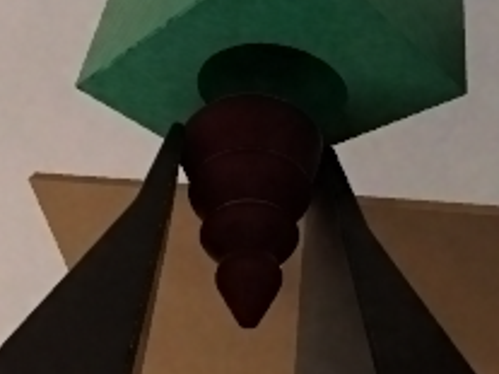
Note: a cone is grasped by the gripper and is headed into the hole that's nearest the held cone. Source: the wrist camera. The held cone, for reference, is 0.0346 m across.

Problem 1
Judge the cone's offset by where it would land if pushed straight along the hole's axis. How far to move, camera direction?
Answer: 11.4 mm toward the camera.
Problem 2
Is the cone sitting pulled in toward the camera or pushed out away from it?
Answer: Pushed out away from the camera, 11.4 mm.
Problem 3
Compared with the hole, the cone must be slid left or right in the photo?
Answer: Right
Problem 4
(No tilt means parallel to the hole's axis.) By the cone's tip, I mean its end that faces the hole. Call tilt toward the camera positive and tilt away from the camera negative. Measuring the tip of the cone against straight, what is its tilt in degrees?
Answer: -13°
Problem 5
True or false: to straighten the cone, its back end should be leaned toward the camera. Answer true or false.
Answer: false
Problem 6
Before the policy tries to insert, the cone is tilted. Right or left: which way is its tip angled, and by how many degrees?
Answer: Left, 7 degrees
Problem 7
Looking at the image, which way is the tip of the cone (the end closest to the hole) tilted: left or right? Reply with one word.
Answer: left
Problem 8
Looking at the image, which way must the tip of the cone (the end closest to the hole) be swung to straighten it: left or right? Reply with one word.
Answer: right
